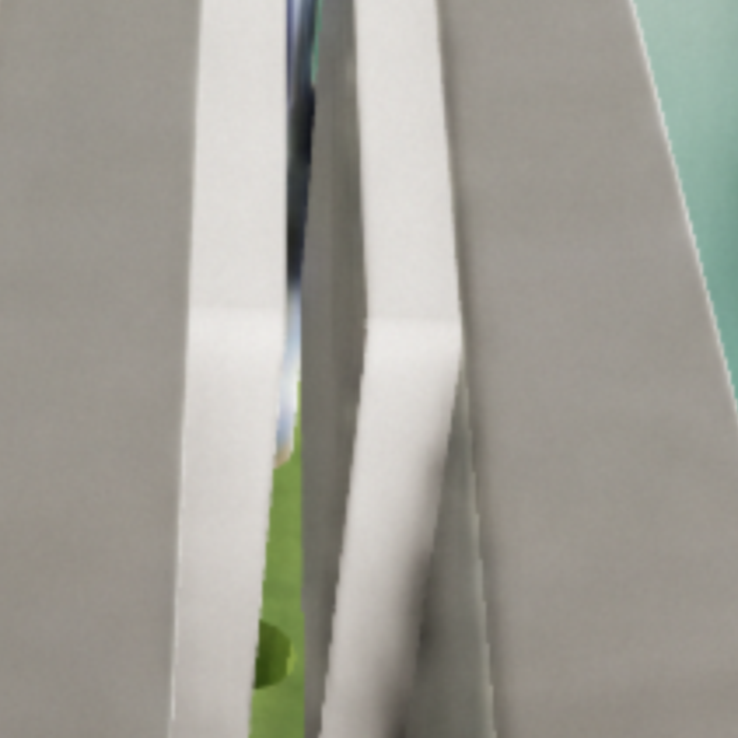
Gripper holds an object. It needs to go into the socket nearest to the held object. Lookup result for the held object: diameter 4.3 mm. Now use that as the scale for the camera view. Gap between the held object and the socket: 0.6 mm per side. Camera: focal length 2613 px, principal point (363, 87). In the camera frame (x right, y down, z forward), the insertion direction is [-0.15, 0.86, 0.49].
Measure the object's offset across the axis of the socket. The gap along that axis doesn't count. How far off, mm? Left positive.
0.8 mm
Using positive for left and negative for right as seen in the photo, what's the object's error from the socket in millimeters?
+0.8 mm
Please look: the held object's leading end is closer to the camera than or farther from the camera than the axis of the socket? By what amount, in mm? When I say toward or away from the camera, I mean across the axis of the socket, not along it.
farther, 1.8 mm
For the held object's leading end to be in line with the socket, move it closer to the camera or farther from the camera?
closer
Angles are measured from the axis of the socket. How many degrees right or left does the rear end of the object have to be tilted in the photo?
3.9° right.
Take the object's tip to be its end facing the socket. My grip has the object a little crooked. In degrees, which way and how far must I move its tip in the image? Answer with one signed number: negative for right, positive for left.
3.9°
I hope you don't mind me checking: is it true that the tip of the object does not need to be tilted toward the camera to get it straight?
No
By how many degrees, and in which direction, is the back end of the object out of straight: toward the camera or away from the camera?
2.5°, toward the camera
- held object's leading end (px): (260, 455)
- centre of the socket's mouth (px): (244, 652)
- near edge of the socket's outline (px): (238, 688)
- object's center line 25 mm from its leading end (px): (291, 24)
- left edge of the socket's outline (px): (191, 644)
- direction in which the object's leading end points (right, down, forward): [-0.08, 0.85, 0.52]
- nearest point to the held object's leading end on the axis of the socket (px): (272, 480)
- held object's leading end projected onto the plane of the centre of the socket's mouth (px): (233, 626)
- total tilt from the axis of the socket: 4.6 degrees
